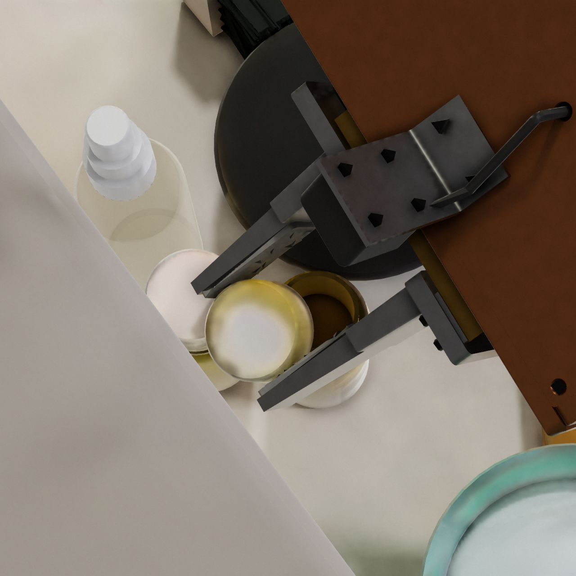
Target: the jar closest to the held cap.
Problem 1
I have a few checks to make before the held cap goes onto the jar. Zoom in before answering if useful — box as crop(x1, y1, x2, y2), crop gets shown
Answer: crop(110, 190, 430, 510)
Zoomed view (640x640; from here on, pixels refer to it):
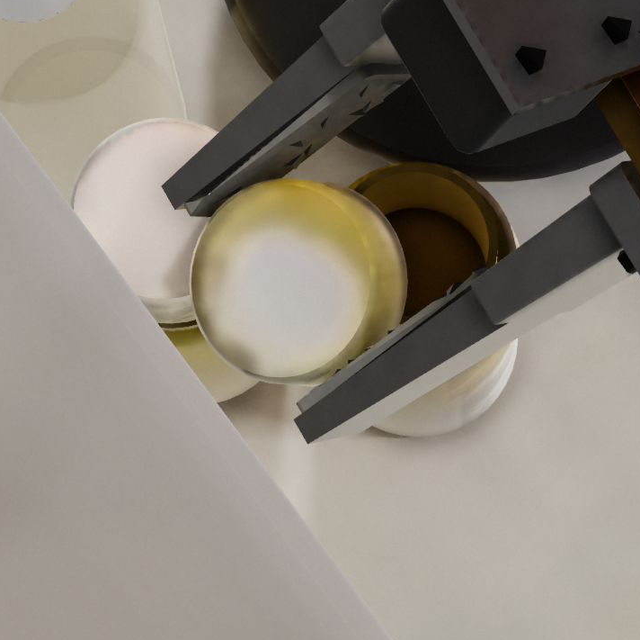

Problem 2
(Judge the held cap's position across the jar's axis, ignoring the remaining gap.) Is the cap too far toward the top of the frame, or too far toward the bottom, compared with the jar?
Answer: Too far toward the bottom

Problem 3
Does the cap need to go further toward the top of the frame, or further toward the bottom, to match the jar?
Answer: Further toward the top

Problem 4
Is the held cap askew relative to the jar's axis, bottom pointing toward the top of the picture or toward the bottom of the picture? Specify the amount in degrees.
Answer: 10.0° up

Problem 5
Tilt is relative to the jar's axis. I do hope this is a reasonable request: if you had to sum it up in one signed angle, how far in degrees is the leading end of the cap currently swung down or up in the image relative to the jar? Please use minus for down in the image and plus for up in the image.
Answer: +10.0°

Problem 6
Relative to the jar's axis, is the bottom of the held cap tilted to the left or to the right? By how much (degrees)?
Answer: 19.4° right

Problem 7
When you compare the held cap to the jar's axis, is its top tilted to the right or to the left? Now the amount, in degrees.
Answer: 19.4° left

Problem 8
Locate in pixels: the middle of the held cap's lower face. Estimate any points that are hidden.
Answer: (314, 283)

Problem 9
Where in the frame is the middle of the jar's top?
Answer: (414, 244)

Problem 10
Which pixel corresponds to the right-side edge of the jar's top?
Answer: (498, 243)

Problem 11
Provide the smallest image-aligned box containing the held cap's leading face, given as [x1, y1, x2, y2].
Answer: [220, 181, 410, 385]

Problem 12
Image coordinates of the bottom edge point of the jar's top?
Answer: (415, 326)

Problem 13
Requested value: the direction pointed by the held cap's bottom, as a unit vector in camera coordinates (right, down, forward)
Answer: [0.35, 0.05, 0.93]

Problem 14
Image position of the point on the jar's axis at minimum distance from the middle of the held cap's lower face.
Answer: (414, 231)

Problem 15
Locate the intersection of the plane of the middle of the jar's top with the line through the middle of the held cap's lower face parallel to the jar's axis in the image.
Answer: (316, 295)
